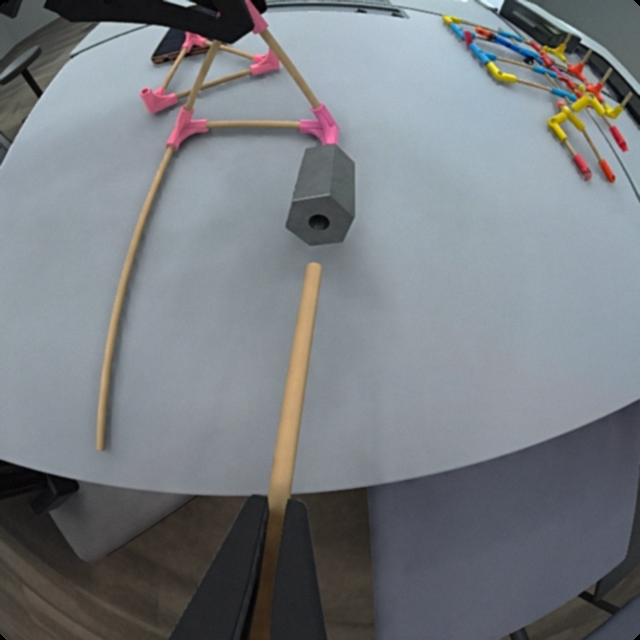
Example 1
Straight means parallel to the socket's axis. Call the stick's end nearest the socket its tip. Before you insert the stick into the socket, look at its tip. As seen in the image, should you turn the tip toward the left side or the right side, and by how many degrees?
The left side, 2 degrees

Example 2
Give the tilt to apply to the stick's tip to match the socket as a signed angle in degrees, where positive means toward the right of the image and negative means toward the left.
-2°

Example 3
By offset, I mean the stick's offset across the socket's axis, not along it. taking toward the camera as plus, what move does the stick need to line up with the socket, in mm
+3.1 mm

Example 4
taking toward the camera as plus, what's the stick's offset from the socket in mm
-3.1 mm

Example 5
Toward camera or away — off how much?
3.1 mm away from the camera.
